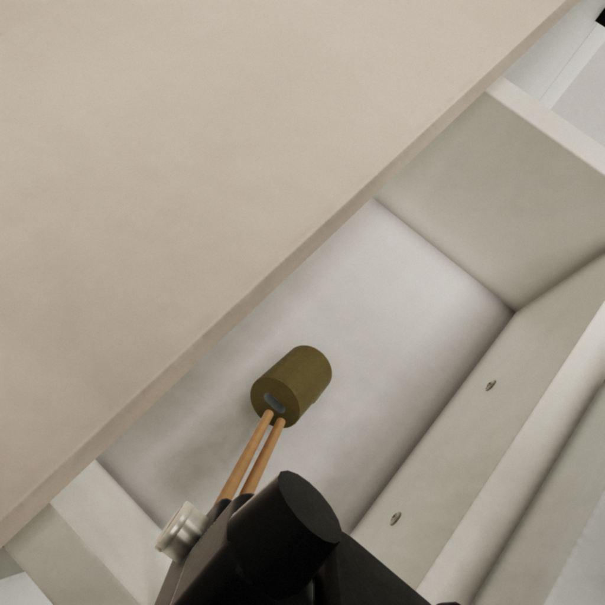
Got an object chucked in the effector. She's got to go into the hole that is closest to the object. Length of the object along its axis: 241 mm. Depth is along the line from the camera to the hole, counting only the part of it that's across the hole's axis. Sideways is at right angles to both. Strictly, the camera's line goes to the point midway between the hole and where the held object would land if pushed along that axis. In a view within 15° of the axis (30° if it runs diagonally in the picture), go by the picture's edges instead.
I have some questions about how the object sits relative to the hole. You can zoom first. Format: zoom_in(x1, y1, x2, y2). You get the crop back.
zoom_in(200, 380, 320, 500)
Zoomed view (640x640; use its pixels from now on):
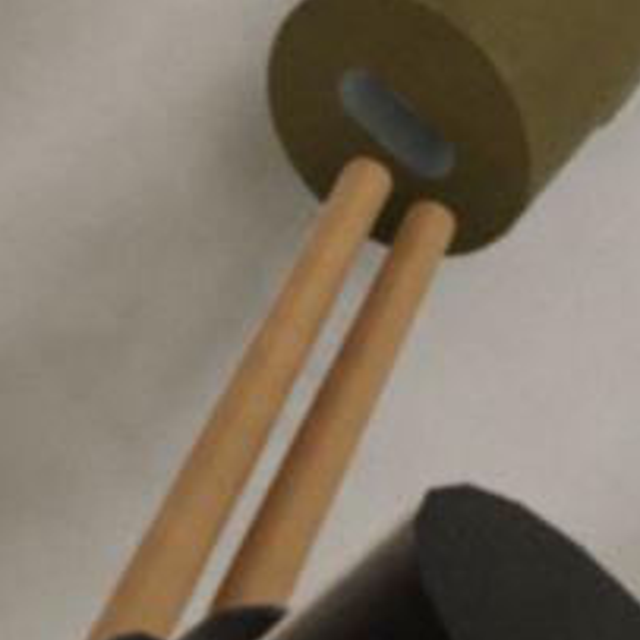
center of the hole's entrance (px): (394, 124)
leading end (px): (403, 193)
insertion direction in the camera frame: [0.45, -0.32, 0.83]
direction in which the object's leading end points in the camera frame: [0.27, -0.43, 0.86]
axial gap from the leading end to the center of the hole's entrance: 0.9 cm
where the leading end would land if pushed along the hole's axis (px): (446, 147)
